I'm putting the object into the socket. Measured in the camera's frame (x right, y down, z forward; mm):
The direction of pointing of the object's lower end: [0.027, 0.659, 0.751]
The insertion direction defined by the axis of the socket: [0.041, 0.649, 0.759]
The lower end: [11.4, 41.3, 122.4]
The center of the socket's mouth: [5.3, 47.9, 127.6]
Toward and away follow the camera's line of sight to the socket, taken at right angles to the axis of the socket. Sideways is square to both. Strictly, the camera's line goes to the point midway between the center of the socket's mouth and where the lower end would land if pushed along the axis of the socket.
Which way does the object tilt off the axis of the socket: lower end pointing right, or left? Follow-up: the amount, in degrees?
0.8 degrees left
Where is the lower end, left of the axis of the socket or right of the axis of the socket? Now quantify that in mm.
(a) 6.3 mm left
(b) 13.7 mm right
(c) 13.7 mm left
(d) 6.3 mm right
d
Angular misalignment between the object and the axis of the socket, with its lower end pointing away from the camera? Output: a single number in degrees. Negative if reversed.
-0.8
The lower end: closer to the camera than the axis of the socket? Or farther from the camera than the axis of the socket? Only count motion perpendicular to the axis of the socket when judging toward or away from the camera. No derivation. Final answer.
farther
